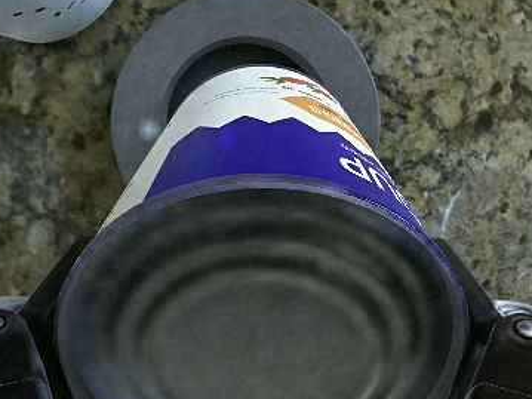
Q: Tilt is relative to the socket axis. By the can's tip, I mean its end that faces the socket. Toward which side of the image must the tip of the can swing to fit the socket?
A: Left

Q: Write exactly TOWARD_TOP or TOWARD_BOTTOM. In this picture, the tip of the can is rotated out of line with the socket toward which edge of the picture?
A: TOWARD_TOP

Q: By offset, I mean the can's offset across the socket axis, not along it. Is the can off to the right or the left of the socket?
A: It's off to the right.

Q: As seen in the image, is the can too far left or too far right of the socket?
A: Too far right

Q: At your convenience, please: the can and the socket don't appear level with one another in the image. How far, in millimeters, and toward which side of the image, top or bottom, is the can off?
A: Toward the bottom, 13.4 mm

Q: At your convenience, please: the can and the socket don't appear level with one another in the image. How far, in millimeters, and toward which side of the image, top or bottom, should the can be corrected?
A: Toward the top, 13.4 mm
